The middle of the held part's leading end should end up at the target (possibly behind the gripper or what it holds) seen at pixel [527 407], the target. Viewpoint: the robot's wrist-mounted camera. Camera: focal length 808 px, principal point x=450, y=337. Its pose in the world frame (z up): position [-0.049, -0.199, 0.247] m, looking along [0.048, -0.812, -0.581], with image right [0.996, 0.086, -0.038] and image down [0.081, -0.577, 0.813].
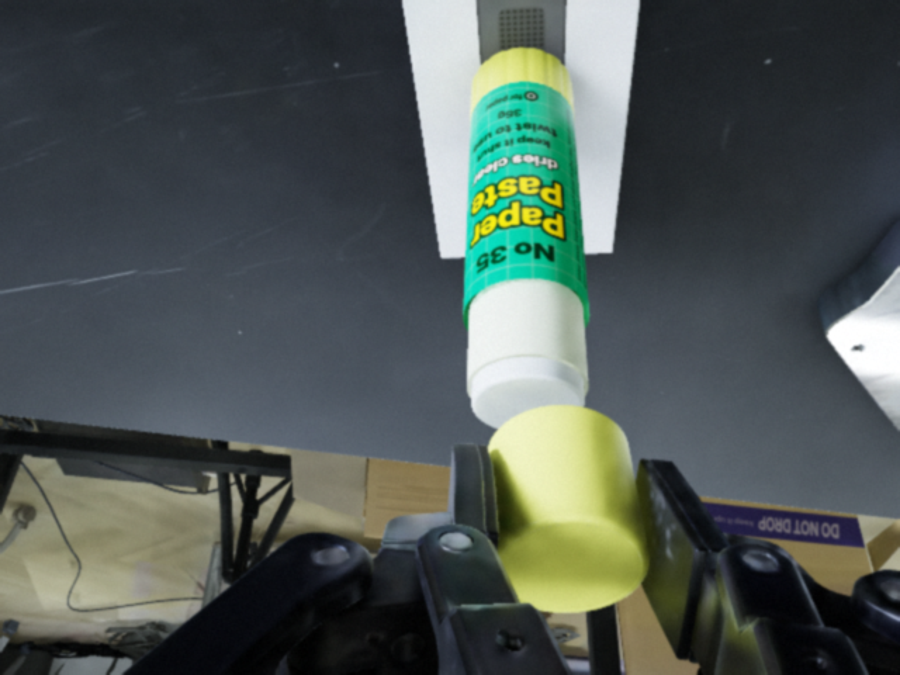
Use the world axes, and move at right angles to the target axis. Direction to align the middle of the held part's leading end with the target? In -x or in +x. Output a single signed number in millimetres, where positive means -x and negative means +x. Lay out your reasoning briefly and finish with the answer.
Move right ≈ -6.1 mm, along [0.98, 0.19, 0.00]
Move away from the camera ≈ -3.5 mm, along [0.19, -0.98, 0.00]
x: -6.1 × 0.98 + -3.5 × 0.19 = -6.6 mm
=> +6.6
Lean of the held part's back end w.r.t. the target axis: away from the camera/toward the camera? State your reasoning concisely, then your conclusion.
If it were straight, the held part would be seen about 63° from end-on
It's seen about 47° from end-on
Its back end leans 63 - 47 = 16° toward the camera, so its leading end points away from the camera
=> toward
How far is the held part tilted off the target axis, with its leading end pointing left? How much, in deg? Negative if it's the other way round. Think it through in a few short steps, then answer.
Leading end at x=557, y=455
20 mm back along its center line: x=565, y=531
If it were straight, that would be at x=561, y=545
The difference has a component of 3.9 px right
At about 5.09 px/mm, that's 3.9 / 5.09 = 0.8 mm
Its back end leans asin(0.8 / 20) = 2° that way, so its leading end points left
=> +2
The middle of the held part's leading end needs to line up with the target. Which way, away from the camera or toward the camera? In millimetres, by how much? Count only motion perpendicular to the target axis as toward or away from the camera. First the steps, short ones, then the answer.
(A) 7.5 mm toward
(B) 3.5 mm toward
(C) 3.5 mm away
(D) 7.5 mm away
Leading end at x=557, y=455, target at x=527, y=407
Gap along the axis ≈ 10.1 mm
Pushed straight on, it lands at x=555, y=414
Its miss has a component of 8.0 px away from the camera
Scale that way ≈ 2.3 px/mm
Offset = 8.0 / 2.3 = 3.5 mm
=> B
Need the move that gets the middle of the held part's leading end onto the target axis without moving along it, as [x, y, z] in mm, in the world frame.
[-6.6, 2.2, 0.0]
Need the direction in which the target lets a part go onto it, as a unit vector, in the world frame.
[0.00, 0.00, -1.00]
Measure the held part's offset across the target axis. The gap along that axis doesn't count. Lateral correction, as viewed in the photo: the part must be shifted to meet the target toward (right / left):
Left
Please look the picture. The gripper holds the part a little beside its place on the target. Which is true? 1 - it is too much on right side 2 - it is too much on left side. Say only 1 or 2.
1
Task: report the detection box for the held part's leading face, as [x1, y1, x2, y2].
[486, 404, 628, 501]
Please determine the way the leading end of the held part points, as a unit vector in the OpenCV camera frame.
[0.03, -0.62, 0.78]
